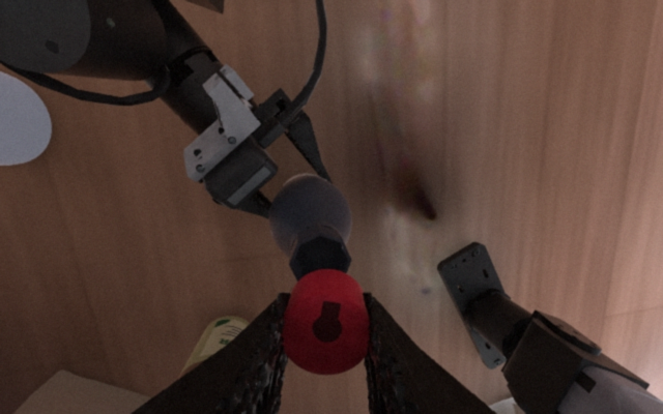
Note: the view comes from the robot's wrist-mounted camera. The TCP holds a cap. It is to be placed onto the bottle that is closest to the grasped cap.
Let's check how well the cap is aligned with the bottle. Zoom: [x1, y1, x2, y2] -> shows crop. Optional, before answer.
[220, 234, 400, 414]
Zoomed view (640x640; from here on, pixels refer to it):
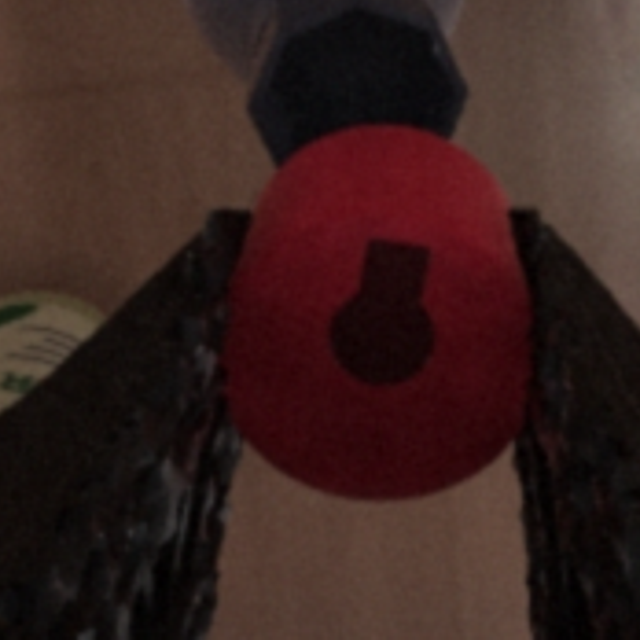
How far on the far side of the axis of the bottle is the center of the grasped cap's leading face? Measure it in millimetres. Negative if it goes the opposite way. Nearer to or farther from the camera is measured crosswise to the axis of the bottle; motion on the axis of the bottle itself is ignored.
+17
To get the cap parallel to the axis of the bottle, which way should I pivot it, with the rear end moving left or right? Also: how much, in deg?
right, 9°
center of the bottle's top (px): (360, 102)
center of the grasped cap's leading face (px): (383, 248)
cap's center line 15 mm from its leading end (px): (378, 338)
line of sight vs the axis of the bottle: 24°
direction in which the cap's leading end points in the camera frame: [0.02, -0.19, 0.98]
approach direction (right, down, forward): [-0.14, -0.18, 0.97]
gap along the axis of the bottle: 5 mm
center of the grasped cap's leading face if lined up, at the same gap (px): (364, 119)
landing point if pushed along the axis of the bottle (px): (379, 226)
